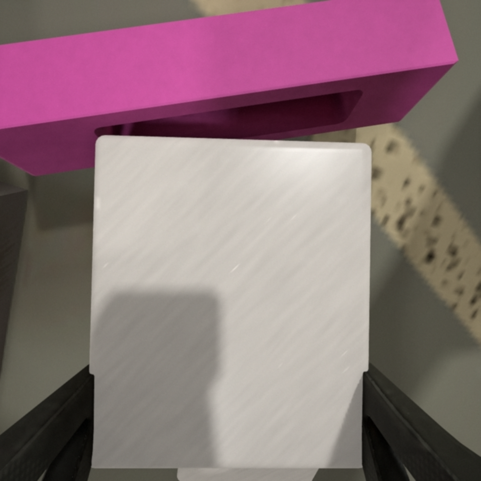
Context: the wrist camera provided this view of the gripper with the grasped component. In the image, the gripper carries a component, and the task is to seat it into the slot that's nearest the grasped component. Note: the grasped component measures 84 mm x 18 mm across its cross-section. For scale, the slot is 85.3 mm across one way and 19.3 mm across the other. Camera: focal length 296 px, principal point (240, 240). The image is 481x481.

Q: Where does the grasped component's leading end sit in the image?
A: (235, 146)
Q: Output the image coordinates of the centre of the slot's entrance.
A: (231, 125)
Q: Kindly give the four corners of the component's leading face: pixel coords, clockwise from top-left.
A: (94, 132), (373, 141), (350, 157), (116, 150)
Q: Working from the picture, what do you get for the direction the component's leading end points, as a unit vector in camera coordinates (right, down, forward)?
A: [0.02, -1.00, 0.01]
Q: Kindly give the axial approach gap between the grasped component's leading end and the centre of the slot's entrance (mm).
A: 8.5
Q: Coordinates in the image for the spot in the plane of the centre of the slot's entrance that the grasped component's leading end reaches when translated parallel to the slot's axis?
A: (231, 122)
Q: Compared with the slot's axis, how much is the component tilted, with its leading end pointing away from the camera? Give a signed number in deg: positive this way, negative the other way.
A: -8
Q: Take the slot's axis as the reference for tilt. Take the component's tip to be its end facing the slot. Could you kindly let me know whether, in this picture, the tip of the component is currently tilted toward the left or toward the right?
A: The tip is tilted toward the right.
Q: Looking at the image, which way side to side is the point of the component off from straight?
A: Right
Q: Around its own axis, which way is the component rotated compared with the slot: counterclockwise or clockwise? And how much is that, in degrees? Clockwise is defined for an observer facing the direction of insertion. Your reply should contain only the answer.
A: 1 degree clockwise
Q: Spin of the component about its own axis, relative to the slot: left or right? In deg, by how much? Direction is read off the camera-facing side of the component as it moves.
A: 1 degree right
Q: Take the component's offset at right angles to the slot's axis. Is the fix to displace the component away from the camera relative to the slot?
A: Yes
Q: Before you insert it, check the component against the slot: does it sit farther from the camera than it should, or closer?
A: Closer
